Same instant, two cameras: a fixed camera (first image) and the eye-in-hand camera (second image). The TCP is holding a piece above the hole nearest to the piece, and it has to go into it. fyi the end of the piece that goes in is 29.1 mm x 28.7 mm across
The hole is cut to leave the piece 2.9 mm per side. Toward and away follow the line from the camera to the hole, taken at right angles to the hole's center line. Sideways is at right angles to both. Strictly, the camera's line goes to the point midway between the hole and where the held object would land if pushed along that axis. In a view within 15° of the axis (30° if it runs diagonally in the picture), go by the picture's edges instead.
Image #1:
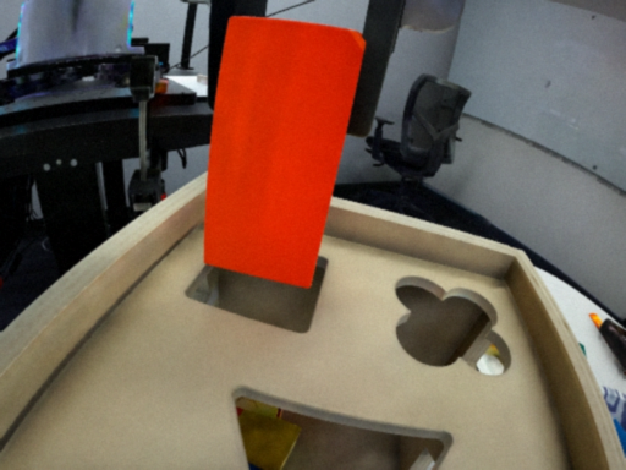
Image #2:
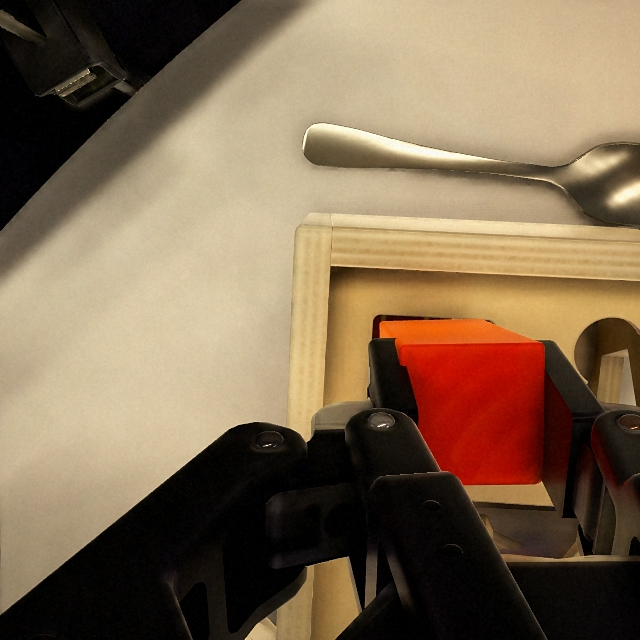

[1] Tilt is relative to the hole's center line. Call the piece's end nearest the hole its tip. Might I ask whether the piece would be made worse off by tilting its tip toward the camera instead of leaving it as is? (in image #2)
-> No
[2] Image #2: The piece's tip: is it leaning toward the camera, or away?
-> away
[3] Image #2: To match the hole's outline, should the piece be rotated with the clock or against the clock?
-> with
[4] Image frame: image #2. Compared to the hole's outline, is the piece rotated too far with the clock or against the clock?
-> against
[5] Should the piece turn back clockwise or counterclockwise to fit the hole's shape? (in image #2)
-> clockwise
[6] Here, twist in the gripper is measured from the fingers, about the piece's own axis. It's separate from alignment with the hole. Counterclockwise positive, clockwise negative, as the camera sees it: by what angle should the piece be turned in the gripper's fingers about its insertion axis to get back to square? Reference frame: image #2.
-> -2°
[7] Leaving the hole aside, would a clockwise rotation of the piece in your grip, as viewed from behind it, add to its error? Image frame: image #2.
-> No
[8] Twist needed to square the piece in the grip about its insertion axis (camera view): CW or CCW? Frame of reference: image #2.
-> CW
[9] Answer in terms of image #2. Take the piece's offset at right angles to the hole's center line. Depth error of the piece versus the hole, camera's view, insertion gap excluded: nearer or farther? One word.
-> nearer
